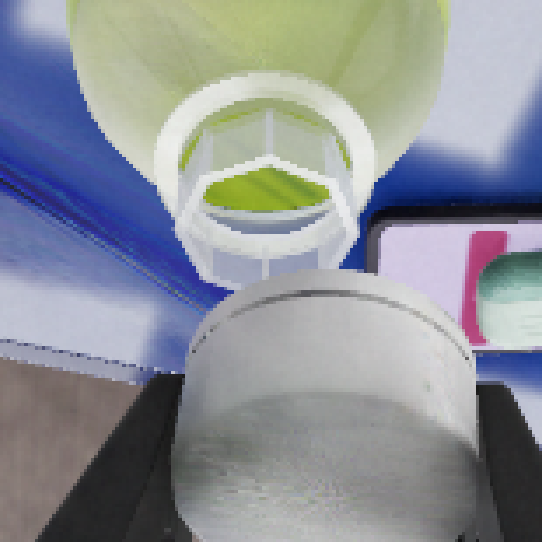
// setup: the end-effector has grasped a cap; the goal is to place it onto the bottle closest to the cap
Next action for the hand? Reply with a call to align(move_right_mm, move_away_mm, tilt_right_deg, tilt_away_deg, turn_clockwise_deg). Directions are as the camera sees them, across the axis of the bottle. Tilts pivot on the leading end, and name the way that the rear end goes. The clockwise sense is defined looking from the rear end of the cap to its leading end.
align(-7.1, 6.3, 5, 0, 0)
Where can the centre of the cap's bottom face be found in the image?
(331, 378)
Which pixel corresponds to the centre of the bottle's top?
(266, 232)
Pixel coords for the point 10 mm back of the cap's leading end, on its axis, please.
(328, 451)
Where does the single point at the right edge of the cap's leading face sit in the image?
(474, 381)
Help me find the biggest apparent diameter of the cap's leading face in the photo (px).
289
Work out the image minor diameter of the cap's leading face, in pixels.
200
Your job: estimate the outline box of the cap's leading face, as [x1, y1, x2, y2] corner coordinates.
[187, 268, 475, 469]
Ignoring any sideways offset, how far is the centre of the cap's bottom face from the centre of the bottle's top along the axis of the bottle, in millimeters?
34 mm
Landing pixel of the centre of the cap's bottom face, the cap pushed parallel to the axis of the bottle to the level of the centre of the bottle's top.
(319, 192)
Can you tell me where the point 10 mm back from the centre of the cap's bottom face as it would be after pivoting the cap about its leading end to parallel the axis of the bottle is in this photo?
(335, 450)
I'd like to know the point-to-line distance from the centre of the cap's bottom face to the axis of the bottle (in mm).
10
